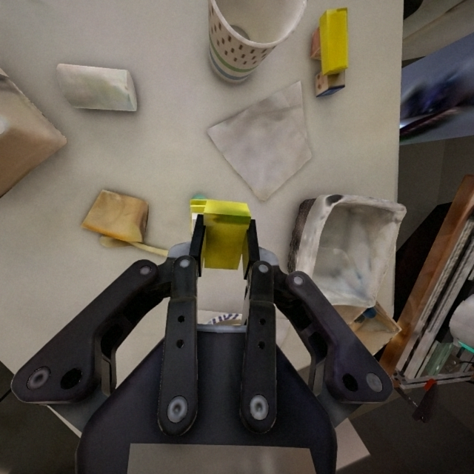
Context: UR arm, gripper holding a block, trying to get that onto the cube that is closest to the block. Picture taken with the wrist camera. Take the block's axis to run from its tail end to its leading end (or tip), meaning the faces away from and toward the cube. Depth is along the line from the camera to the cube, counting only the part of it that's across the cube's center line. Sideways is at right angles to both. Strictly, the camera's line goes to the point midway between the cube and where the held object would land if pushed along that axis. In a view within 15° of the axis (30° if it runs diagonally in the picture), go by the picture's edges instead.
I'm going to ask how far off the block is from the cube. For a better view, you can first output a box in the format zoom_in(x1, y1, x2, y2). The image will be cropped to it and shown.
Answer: zoom_in(170, 160, 290, 280)
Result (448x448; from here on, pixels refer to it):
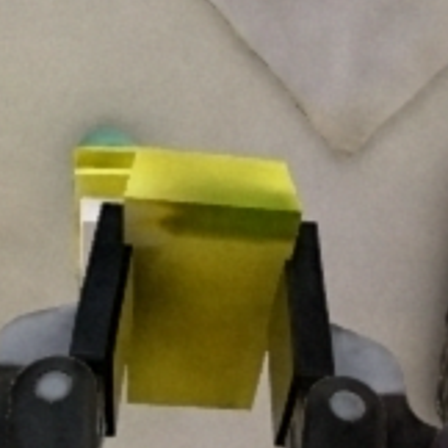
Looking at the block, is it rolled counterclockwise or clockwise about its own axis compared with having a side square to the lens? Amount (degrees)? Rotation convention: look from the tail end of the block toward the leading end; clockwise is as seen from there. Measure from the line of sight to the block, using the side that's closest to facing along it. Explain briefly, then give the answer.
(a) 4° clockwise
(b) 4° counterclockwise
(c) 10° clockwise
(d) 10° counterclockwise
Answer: Across its leading end, its midline runs from (131, 285) to (266, 295)
Square to the camera, that would run from (131, 290) to (267, 290)
So it's rolled about 4° clockwise
Answer: a
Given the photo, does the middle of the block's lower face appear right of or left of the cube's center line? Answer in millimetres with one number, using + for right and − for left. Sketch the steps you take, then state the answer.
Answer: Leading end at (200, 290), cube at (142, 282)
Gap along the axis ≈ 16.8 mm
Pushed straight on, it lands at (188, 268)
Its miss has a component of 47.1 px right
Scale that way ≈ 4.25 px/mm
Offset = 47.1 / 4.25 = 11.1 mm
Answer: 11.1
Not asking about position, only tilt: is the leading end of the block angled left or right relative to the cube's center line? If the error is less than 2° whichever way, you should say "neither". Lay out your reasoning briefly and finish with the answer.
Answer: Leading end at (200, 290)
20 mm back along its center line: (199, 336)
If it were straight, that would be at (217, 322)
The difference has a component of 21.9 px left
At about 5.25 px/mm, that's 21.9 / 5.25 = 4.2 mm
Its tail end leans asin(4.2 / 20) = 12° that way, so its leading end points right
Answer: right
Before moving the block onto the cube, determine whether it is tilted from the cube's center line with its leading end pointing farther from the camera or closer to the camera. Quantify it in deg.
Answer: 5° closer
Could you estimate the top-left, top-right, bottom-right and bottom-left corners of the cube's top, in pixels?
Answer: (80, 219), (207, 224), (199, 339), (78, 339)
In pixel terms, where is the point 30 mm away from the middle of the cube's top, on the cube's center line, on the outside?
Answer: (156, 326)
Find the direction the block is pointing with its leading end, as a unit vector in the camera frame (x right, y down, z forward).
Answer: [-0.06, -0.44, 0.90]
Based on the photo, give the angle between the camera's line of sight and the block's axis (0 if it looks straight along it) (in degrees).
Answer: 26
